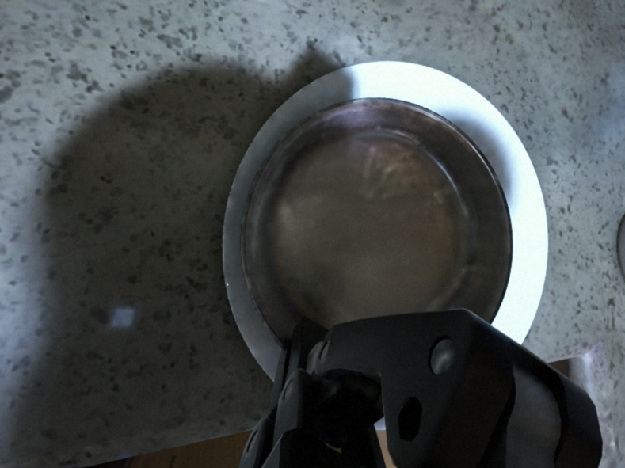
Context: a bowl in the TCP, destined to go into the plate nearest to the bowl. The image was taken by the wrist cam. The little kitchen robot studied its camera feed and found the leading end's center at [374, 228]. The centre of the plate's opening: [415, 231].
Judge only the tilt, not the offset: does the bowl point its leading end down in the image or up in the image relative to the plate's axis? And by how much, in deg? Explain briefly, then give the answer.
Leading end at [374, 228]
20 mm back along its center line: [385, 229]
If it were straight, that would be at [389, 232]
The difference has a component of 1.9 px up in the image
At about 2.07 px/mm, that's 1.9 / 2.07 = 0.9 mm
Its back end leans asin(0.9 / 20) = 3° that way, so its leading end points down in the image
=> 3° down

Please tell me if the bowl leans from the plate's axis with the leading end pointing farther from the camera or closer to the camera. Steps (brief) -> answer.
Leading end at [374, 228]
20 mm back along its center line: [385, 229]
If it were straight, that would be at [389, 232]
The difference has a component of 4.3 px closer to the camera
At about 1.86 px/mm, that's 4.3 / 1.86 = 2.3 mm
Its back end leans asin(2.3 / 20) = 7° that way, so its leading end points farther from the camera
=> Farther

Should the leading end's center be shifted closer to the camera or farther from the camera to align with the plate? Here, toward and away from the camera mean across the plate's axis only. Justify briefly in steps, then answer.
Leading end at [374, 228], plate at [415, 231]
Gap along the axis ≈ 11.3 mm
Pushed straight in, it lands at [367, 226]
Its miss has a component of 47.8 px closer to the camera
Scale that way ≈ 1.49 px/mm
Offset = 47.8 / 1.49 = 32.1 mm
=> Farther
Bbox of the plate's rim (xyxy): [234, 70, 542, 419]
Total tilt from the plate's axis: 7°
